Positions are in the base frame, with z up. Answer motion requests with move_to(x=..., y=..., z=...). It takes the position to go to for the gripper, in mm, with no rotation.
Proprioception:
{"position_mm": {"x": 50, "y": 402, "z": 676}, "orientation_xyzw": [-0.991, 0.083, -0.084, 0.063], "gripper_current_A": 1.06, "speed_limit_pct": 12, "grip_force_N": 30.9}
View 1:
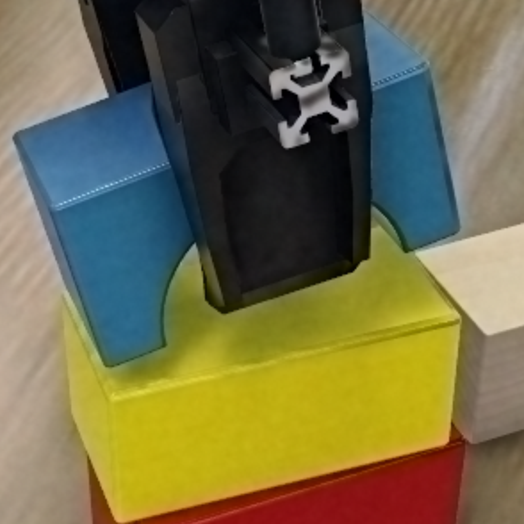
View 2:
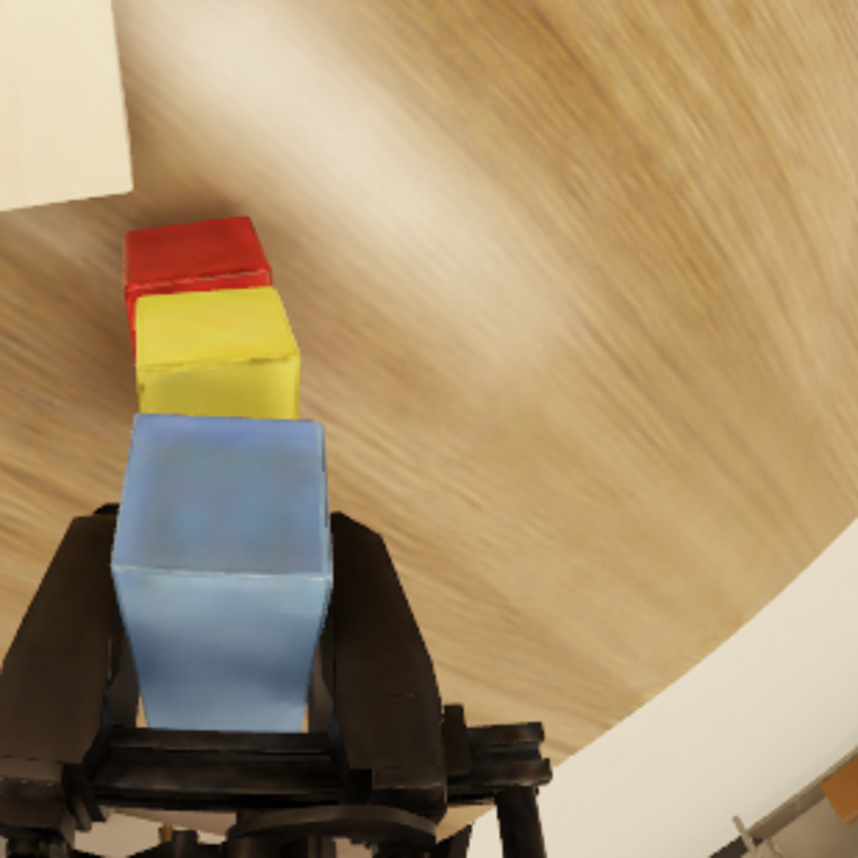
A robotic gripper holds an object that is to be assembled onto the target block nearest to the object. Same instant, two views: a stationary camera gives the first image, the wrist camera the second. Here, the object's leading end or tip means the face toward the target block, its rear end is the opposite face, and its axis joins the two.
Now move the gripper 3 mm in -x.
move_to(x=47, y=402, z=676)
